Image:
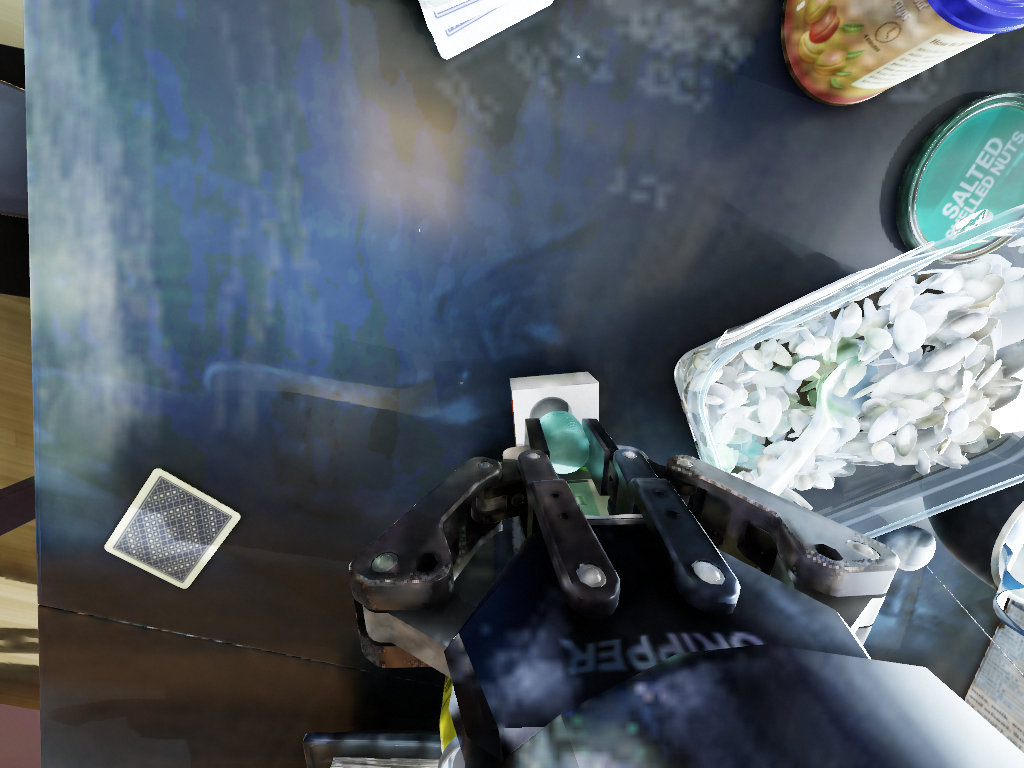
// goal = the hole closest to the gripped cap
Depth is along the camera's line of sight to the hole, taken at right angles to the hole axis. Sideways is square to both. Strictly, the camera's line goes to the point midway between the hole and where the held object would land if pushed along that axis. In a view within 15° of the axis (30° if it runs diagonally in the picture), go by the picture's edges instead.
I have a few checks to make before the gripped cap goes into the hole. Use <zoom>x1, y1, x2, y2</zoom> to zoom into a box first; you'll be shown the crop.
<zoom>500, 370, 600, 470</zoom>
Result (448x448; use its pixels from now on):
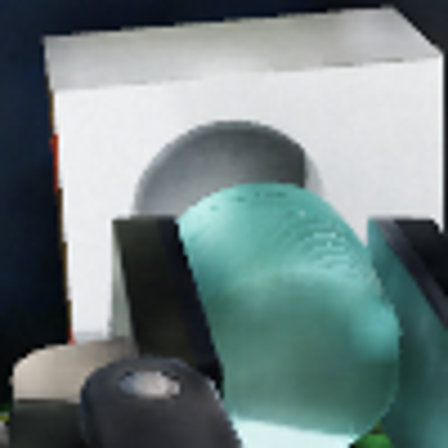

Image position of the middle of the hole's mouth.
(229, 213)

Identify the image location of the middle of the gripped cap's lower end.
(258, 274)

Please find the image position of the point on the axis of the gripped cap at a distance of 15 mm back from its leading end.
(280, 342)

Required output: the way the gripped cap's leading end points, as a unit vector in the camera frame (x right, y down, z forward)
[-0.04, -0.37, 0.93]

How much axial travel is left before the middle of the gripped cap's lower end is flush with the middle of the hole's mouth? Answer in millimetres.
23.0 mm

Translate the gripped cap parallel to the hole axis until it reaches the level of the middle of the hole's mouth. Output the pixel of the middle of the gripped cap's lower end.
(227, 202)

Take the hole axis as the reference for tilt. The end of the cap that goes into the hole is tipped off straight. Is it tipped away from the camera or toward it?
toward

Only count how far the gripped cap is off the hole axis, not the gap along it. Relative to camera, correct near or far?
Far

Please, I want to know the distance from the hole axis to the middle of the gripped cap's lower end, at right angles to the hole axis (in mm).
1.6
